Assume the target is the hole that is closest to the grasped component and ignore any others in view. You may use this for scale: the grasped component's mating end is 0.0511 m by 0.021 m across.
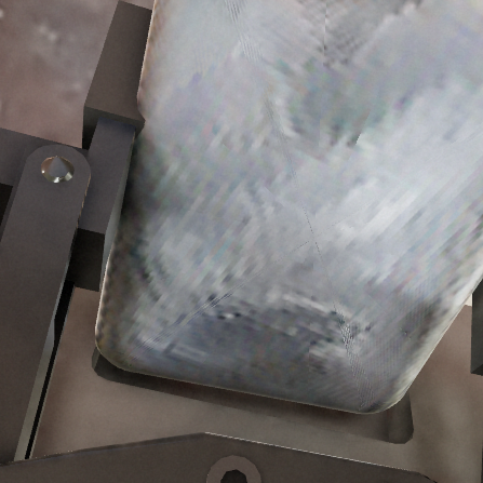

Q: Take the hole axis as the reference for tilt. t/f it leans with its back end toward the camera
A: true

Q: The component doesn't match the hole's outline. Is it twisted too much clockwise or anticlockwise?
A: anticlockwise

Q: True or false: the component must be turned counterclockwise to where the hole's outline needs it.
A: False

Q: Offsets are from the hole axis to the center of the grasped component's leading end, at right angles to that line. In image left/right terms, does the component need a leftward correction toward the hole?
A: No

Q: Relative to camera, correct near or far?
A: Far

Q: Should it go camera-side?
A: No.

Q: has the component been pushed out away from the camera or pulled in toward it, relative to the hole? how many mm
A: pulled in toward the camera, 2.0 mm
